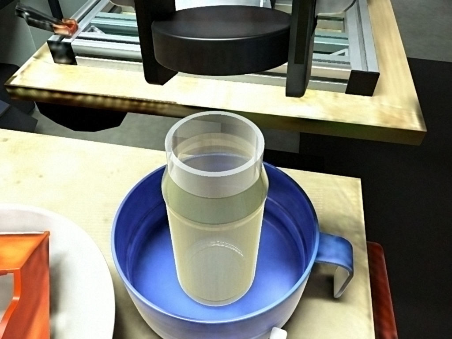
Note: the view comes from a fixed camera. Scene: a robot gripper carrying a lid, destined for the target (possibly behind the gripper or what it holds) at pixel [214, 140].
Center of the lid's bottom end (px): (224, 51)
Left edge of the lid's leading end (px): (155, 53)
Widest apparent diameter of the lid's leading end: 138 px
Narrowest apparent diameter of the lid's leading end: 42 px
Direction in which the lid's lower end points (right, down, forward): [0.02, 0.83, 0.56]
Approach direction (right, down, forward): [-0.01, 0.70, 0.71]
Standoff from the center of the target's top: 33.2 mm
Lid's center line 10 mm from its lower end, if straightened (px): (224, 25)
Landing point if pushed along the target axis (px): (223, 124)
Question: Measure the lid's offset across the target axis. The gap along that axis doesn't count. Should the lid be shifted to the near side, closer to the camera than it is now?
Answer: Yes
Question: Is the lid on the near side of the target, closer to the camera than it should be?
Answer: No
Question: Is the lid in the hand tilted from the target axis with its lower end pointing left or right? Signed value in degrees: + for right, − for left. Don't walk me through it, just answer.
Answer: +2
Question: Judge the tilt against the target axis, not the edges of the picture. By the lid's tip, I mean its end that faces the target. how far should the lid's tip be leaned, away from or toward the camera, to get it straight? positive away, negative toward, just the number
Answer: +11°
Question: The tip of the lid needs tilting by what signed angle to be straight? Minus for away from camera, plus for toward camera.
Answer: -11°
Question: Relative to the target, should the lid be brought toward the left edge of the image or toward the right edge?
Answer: It should be brought toward the left edge.
